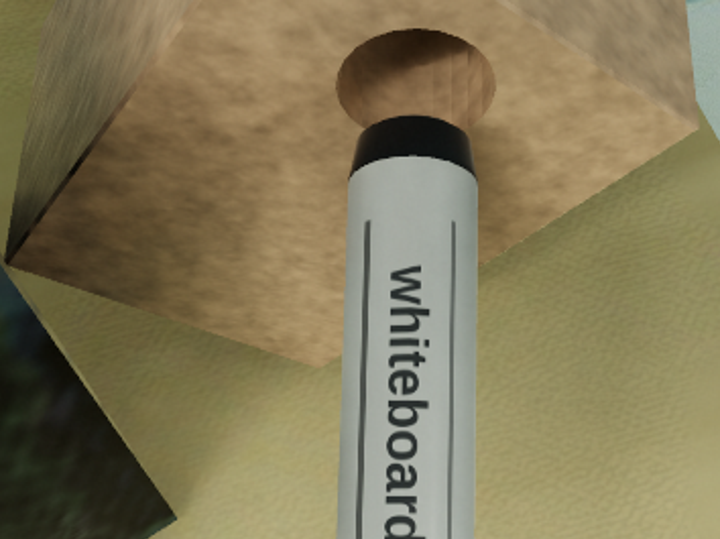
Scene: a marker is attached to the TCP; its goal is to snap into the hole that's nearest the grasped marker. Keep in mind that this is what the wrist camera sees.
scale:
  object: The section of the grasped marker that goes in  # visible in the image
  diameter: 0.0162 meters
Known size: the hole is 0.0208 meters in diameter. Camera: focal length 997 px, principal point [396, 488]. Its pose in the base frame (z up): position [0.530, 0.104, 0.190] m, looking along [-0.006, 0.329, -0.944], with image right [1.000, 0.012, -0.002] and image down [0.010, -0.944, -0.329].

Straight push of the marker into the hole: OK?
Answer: Not yet. Swing the marker's rear end 9° toward the camera, pivoting on its leading end. Shift the marker 1.8 mm away from the camera. Then push it straight in.
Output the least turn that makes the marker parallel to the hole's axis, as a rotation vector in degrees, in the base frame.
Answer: [-9, 0, 1]
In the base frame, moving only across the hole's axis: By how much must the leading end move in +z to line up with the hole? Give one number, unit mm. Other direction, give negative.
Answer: -1.8
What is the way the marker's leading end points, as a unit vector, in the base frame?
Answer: [0.01, 0.99, 0.16]
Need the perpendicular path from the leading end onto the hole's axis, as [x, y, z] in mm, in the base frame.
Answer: [0.2, 0.0, -1.8]
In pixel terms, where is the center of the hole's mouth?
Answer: [415, 89]
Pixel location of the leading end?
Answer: [413, 140]
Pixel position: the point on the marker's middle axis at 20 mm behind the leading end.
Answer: [410, 291]
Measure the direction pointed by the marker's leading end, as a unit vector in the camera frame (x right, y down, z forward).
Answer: [0.02, -0.98, 0.18]
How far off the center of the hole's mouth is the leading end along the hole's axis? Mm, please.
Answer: 9.4 mm
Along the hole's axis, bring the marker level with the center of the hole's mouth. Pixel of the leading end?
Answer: [414, 79]
